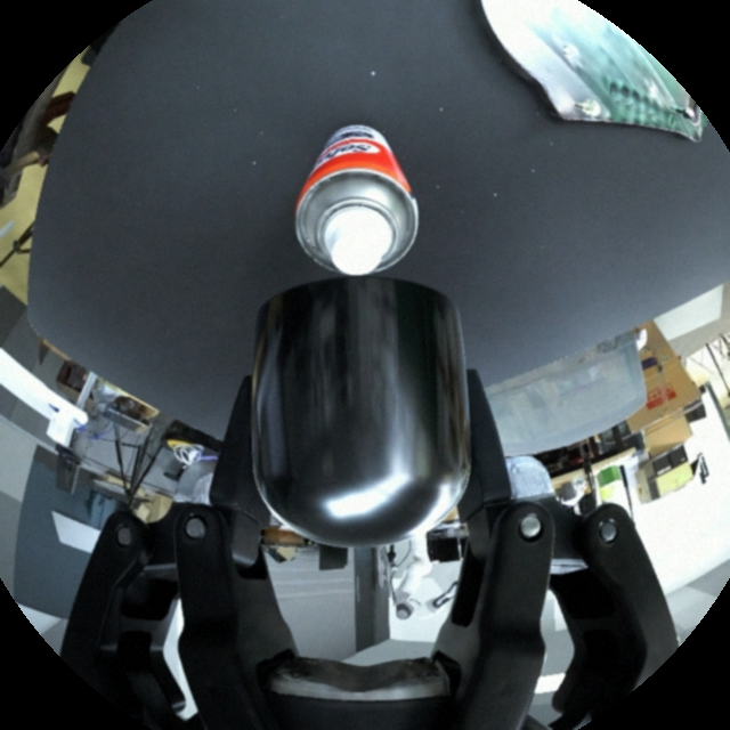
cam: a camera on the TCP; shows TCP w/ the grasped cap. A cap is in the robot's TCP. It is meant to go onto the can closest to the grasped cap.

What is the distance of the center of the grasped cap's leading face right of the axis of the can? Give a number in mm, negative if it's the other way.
0
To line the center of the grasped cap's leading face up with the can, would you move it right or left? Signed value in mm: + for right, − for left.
0
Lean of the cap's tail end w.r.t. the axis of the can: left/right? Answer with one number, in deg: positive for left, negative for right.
-1.5
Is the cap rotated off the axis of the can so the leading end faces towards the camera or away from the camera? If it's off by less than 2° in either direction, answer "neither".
Towards
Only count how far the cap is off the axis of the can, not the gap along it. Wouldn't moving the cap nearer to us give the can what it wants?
Yes
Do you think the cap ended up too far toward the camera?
No
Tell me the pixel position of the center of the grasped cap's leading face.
[357, 328]
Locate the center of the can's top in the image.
[356, 256]
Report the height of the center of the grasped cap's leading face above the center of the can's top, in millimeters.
34
